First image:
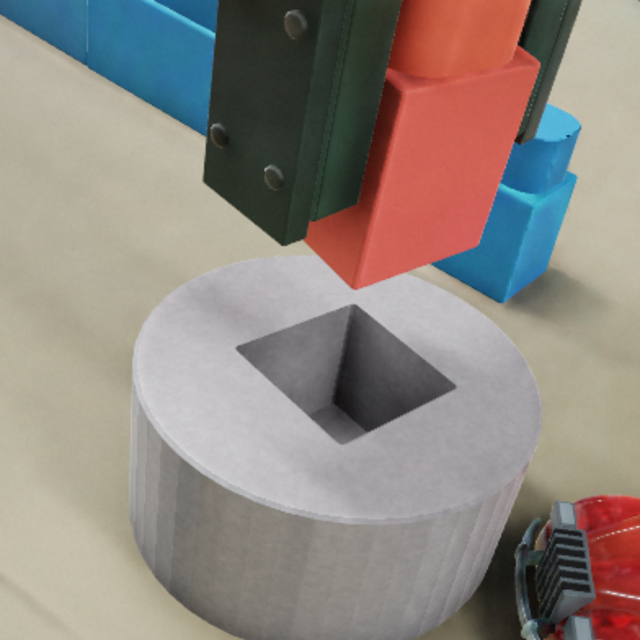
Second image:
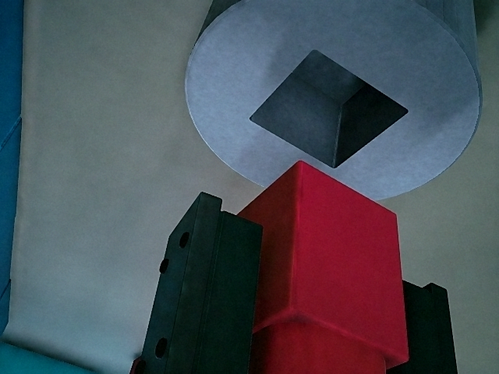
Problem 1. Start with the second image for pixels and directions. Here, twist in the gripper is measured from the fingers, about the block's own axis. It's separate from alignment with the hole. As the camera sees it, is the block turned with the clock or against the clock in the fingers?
with
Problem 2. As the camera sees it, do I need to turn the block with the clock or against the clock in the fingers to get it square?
against
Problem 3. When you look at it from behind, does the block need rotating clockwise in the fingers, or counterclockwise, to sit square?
counterclockwise
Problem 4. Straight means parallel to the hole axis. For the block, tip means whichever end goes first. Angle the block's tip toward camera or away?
toward
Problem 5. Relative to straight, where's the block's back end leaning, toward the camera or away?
It's leaning toward the camera.
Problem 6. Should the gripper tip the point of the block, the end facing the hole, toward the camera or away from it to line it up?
Toward the camera
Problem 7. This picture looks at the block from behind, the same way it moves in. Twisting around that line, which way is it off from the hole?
Clockwise.
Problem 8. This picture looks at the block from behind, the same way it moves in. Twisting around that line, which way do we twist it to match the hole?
Counterclockwise.
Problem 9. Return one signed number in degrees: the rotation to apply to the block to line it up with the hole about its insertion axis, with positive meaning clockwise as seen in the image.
-2.2
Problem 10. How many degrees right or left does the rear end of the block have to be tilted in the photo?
5.0° left.
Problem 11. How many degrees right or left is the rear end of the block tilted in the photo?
5.0° right.
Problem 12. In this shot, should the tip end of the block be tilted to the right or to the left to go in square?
It should be tilted to the right.
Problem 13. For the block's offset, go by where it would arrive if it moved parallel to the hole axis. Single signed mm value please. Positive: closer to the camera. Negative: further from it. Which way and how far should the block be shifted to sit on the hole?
2.5
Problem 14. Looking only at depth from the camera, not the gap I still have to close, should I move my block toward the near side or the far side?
Toward the near side.
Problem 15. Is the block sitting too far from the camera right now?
Yes
